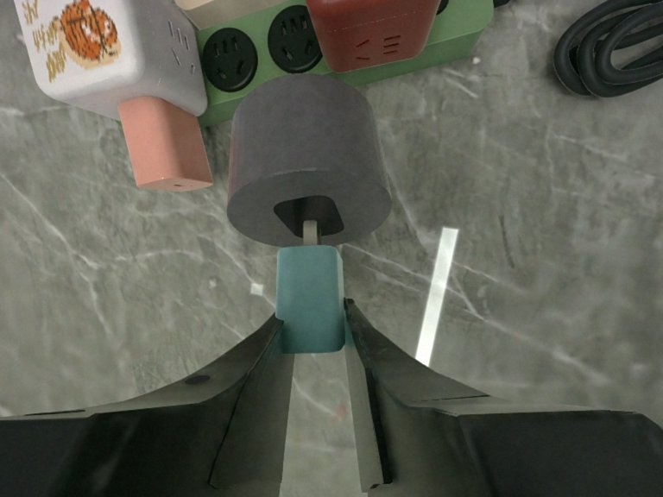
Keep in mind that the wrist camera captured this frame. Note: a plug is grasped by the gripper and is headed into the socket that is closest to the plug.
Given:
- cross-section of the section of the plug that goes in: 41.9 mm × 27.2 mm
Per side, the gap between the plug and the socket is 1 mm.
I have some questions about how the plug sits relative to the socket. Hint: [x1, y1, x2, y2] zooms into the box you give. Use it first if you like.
[170, 150, 430, 410]
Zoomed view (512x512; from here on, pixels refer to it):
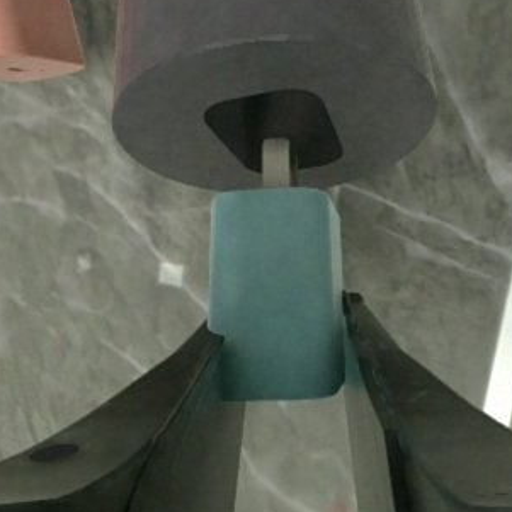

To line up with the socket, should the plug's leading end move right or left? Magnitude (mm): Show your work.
Leading end at [280, 146], socket at [279, 137]
Gap along the axis ≈ 2.7 mm
Pushed straight in, it lands at [280, 137]
Its miss has a component of 0.7 px right
Scale that way ≈ 3.87 px/mm
Offset = 0.7 / 3.87 = 0.2 mm
Answer: left, 0.2 mm

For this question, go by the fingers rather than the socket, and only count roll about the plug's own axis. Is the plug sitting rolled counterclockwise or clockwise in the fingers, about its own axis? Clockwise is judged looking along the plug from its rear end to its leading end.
counterclockwise

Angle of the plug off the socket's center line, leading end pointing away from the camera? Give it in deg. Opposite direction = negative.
-8

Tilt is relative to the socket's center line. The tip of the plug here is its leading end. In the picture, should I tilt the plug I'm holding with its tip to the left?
Yes

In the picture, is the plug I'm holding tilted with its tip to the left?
No

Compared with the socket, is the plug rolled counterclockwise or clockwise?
clockwise

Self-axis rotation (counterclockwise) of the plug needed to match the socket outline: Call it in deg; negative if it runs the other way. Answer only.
5
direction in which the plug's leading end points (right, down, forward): [-0.02, -0.97, 0.23]
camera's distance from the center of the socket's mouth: 13.8 cm
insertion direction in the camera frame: [-0.08, -0.93, 0.36]
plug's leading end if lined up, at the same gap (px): [280, 147]
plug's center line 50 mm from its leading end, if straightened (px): [294, 347]
